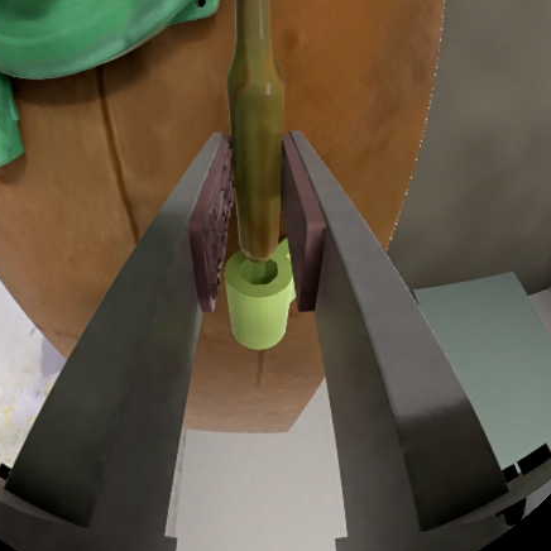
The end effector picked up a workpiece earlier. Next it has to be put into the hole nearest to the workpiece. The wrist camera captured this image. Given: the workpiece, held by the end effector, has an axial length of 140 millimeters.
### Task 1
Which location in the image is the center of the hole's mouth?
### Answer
(258, 269)
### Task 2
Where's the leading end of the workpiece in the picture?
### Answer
(258, 255)
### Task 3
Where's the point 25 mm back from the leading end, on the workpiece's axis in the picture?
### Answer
(258, 208)
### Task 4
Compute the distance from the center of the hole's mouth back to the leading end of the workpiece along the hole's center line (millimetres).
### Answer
10.8
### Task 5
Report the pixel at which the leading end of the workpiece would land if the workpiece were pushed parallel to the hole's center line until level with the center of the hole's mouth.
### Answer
(258, 272)
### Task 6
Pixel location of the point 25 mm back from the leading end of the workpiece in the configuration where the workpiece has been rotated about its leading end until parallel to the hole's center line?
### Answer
(258, 207)
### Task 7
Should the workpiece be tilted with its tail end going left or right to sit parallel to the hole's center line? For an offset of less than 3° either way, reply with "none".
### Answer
none
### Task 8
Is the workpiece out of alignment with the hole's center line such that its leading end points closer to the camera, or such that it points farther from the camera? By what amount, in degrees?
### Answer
1° farther
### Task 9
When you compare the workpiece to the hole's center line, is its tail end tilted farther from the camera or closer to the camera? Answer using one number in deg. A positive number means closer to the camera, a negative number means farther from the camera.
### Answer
1
